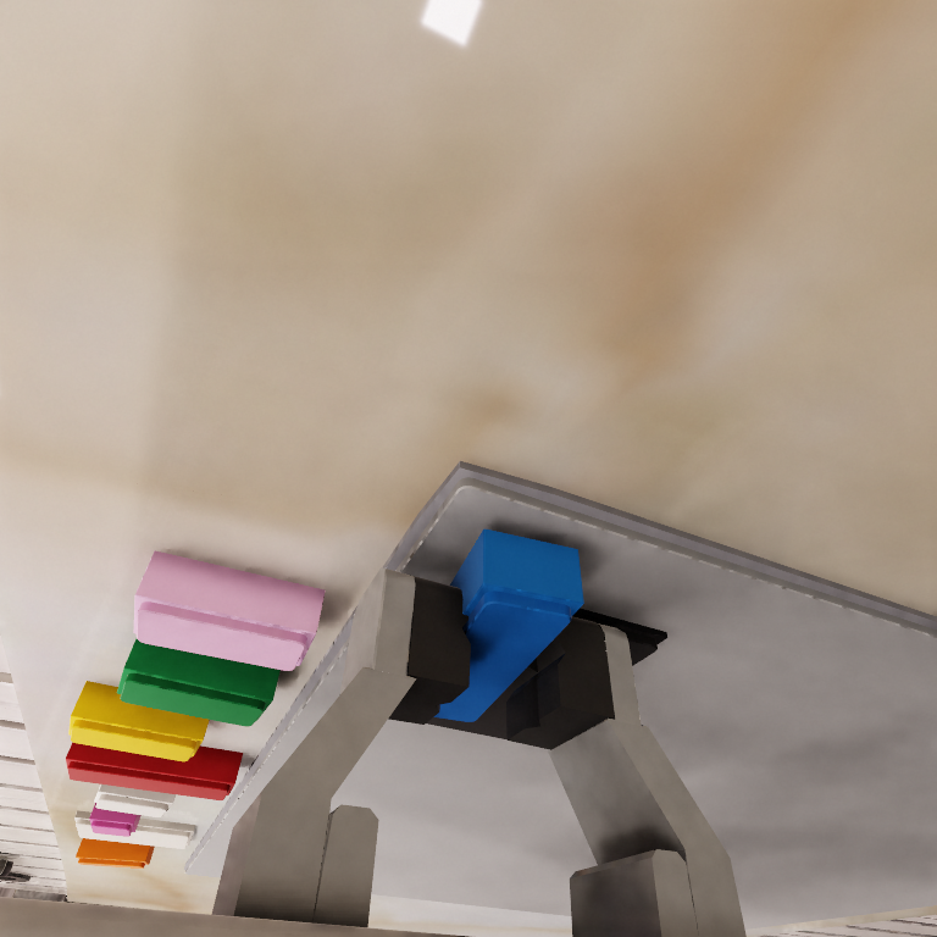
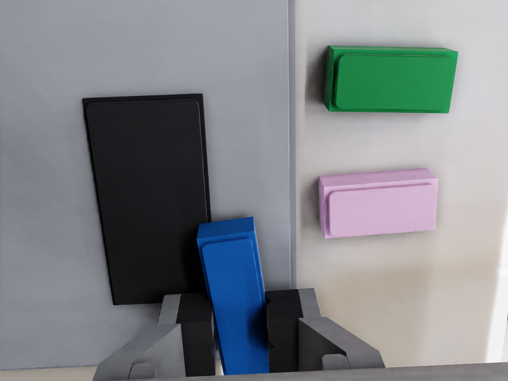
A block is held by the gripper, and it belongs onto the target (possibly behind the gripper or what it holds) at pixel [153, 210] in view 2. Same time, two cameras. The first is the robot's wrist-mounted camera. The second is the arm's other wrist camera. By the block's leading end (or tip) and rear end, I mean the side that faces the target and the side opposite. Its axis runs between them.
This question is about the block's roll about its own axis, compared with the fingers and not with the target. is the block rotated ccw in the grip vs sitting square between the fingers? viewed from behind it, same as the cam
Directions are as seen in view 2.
yes

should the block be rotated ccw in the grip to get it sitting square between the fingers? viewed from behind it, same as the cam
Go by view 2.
no

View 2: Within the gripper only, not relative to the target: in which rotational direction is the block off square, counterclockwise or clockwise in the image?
Counterclockwise

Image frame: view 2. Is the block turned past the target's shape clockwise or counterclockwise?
counterclockwise

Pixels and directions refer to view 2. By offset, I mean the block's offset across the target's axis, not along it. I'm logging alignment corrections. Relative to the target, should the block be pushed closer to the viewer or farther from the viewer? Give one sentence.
It should be pushed closer to the viewer.

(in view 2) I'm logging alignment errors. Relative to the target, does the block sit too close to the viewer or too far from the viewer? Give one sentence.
It sits too far from the viewer.

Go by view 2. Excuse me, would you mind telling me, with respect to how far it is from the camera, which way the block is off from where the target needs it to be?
Too far from the camera

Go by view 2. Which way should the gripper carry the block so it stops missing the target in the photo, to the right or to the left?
It should carry it to the left.

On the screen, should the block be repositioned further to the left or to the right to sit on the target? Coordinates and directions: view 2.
It should be repositioned further to the left.
